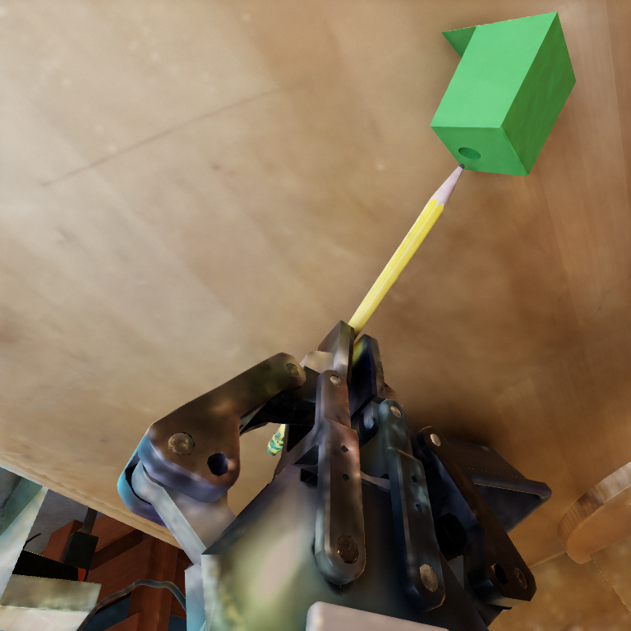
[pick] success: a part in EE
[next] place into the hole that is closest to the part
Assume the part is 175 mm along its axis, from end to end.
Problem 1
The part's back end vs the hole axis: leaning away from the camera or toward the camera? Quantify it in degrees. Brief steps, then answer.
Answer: If it were straight, the part would be seen about 68° from end-on
It's seen about 86° from end-on
Its back end leans 86 - 68 = 18° away from the camera, so its leading end points toward the camera
So: away, 18°

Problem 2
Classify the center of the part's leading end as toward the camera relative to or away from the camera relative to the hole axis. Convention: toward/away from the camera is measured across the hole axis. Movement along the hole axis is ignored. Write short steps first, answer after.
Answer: Leading end at [463, 164], hole at [469, 153]
Gap along the axis ≈ 2.2 mm
Pushed straight in, it lands at [466, 158]
Its miss has a component of 6.0 px away from the camera
Scale that way ≈ 1.16 px/mm
Offset = 6.0 / 1.16 = 5.2 mm
So: away
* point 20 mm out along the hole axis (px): [444, 203]
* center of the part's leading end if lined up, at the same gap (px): [466, 159]
